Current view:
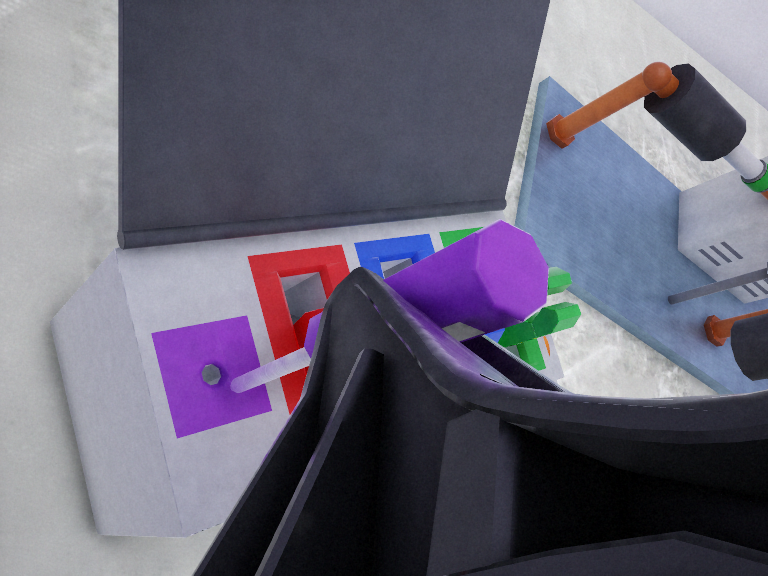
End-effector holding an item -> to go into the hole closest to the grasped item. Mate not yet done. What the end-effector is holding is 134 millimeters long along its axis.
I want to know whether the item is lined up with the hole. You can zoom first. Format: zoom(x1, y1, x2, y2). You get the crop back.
zoom(170, 320, 290, 440)
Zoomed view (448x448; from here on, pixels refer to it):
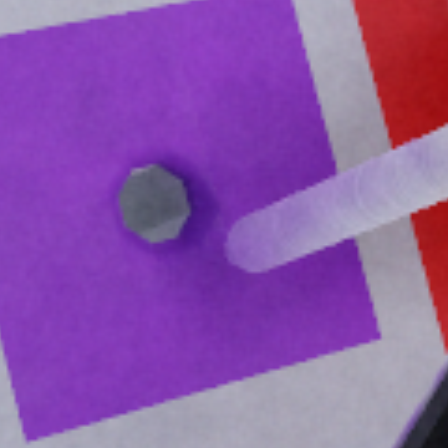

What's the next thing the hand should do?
Tilt the item's rear end 3.4 deg to the far side, pivoting on its leading end. Move the item 6.7 mm toward the top of the picture and 3.5 mm to the near side. Then push it straight in.
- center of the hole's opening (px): (163, 199)
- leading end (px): (238, 250)
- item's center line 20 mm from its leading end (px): (325, 213)
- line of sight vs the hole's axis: 24.3 deg
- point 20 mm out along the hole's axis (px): (259, 157)
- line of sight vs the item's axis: 22.0 deg
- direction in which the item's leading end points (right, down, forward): [-0.53, 0.27, 0.80]
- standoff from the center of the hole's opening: 2.5 mm
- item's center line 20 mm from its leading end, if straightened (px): (339, 212)
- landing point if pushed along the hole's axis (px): (226, 255)
